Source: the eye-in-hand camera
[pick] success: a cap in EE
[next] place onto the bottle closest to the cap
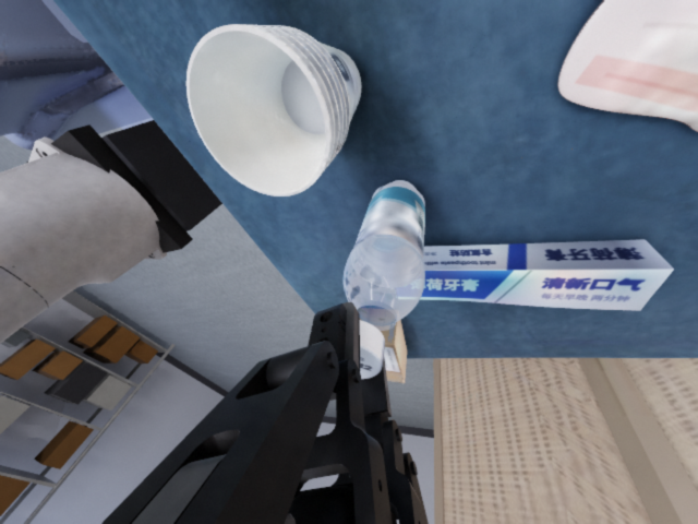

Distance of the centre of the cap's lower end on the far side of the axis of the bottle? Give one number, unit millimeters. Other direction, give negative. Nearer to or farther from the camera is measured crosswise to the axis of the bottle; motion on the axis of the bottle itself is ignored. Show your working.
Leading end at (357, 336), bottle at (371, 335)
Gap along the axis ≈ 7.3 mm
Pushed straight on, it lands at (360, 325)
Its miss has a component of 7.1 px closer to the camera
Scale that way ≈ 0.93 px/mm
Offset = 7.1 / 0.93 = 7.6 mm
Answer: -7.6
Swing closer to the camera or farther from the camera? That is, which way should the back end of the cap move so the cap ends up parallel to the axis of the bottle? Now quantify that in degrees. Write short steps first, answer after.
If it were straight, the cap would be seen about 60° from end-on
It's seen about 53° from end-on
Its back end leans 60 - 53 = 7° closer to the camera, so its leading end points farther from the camera
Answer: Farther, 7°
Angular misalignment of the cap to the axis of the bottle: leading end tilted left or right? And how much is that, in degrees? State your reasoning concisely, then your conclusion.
Leading end at (357, 336)
10 mm back along its center line: (353, 352)
If it were straight, that would be at (353, 353)
The difference has a component of 0.3 px right
At about 1.93 px/mm, that's 0.3 / 1.93 = 0.2 mm
Its back end leans asin(0.2 / 10) = 1° that way, so its leading end points left
Answer: Left, 1°
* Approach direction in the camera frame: [0.24, -0.66, 0.71]
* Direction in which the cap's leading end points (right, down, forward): [0.21, -0.57, 0.79]
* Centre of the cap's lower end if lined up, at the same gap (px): (369, 347)
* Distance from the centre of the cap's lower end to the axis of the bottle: 10.9 mm
